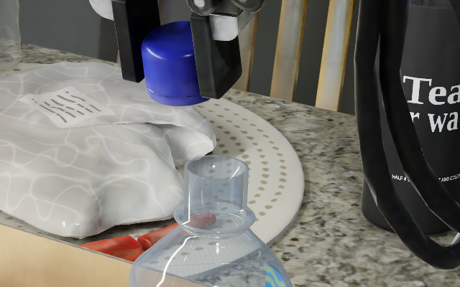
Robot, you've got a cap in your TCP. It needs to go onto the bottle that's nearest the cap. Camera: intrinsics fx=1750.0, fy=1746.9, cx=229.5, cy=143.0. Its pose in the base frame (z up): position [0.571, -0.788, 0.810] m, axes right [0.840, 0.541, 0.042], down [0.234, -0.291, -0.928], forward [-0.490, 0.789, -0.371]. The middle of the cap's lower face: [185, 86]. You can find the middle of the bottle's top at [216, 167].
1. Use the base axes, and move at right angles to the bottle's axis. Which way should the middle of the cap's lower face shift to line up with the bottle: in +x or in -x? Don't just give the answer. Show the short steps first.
Move right ≈ 13.4 mm, along [0.84, 0.54, 0.00]
Move away from the camera ≈ -3.3 mm, along [-0.54, 0.84, 0.00]
x: 13.4 × 0.84 + -3.3 × -0.54 = 13.0 mm
Final answer: +x

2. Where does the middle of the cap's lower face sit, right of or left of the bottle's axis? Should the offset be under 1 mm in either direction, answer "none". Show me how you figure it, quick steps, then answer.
Lower end at [185, 86], bottle at [216, 167]
Gap along the axis ≈ 32.1 mm
Pushed straight on, it lands at [182, 162]
Its miss has a component of 34.0 px left
Scale that way ≈ 2.54 px/mm
Offset = 34.0 / 2.54 = 13.4 mm
Final answer: Left

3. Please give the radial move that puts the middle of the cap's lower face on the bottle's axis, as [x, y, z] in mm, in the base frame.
[13.0, 4.4, 0.0]

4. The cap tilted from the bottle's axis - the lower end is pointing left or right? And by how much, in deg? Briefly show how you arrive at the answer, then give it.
Lower end at [185, 86]
20 mm back along its center line: [179, 41]
If it were straight, that would be at [187, 37]
The difference has a component of 7.2 px left
At about 2.62 px/mm, that's 7.2 / 2.62 = 2.7 mm
Its rear end leans asin(2.7 / 20) = 8° that way, so its lower end points right
Final answer: Right, 8°

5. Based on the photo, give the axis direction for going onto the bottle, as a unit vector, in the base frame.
[0.00, 0.00, -1.00]

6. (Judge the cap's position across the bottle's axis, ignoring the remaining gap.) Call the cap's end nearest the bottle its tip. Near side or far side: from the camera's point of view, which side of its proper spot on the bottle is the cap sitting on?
Far side

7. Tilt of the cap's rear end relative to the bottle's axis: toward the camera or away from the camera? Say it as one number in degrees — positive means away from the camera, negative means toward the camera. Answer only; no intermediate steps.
-10

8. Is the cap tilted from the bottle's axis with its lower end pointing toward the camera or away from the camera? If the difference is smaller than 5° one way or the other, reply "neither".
Away

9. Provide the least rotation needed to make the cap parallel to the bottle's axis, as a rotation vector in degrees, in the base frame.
[-13, 1, 0]
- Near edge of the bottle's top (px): [216, 180]
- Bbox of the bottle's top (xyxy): [184, 155, 248, 179]
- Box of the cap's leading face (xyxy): [146, 66, 224, 106]
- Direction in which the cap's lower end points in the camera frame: [0.10, 0.84, 0.53]
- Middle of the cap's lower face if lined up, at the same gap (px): [220, 90]
